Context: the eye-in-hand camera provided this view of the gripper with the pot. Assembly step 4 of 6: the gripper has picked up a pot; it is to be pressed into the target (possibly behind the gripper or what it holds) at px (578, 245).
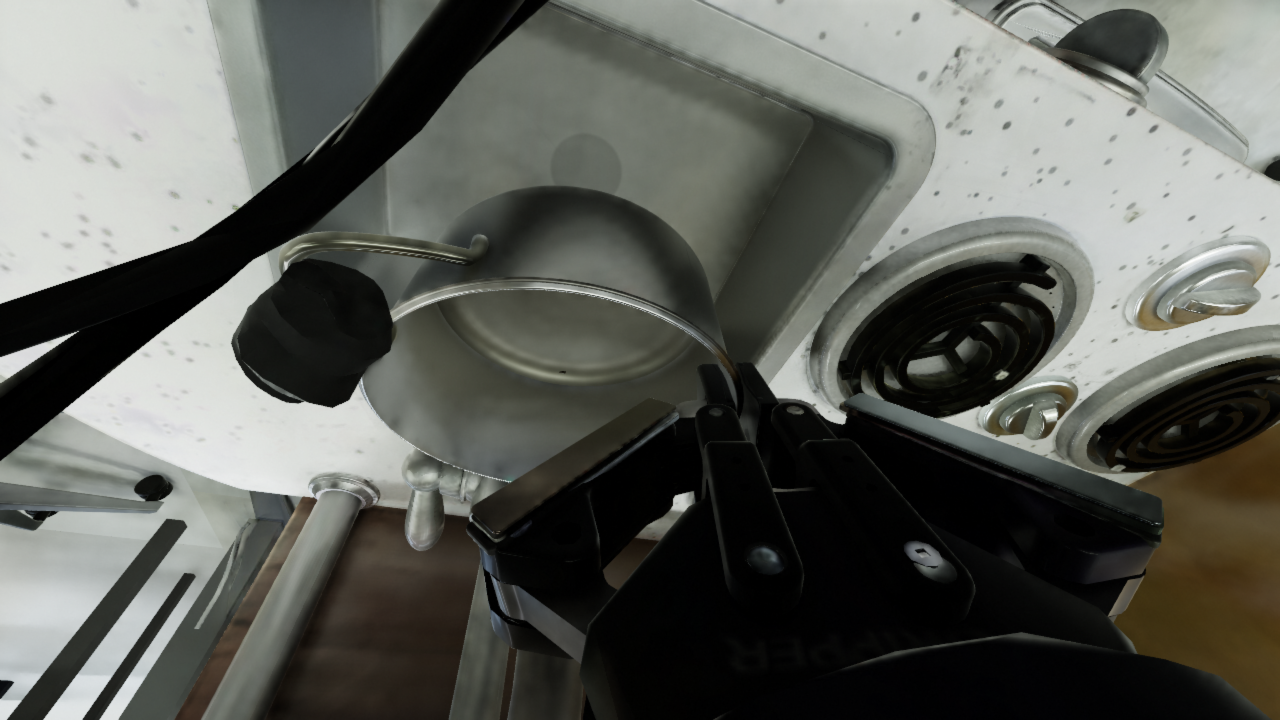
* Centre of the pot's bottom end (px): x=574, y=298
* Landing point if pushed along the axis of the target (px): x=577, y=280
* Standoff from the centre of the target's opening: 0.0145 m

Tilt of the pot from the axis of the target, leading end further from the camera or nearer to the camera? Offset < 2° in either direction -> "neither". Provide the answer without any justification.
Nearer
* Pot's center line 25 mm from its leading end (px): x=569, y=341
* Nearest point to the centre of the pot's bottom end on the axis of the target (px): x=576, y=263

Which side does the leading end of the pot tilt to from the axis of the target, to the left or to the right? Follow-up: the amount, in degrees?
0°
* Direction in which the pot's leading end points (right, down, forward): [0.00, -0.79, 0.62]
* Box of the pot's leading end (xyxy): [452, 191, 692, 368]
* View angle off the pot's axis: 45°

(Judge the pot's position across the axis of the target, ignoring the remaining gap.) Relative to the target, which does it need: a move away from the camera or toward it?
toward

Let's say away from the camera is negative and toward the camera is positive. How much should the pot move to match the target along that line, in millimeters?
+17.7 mm
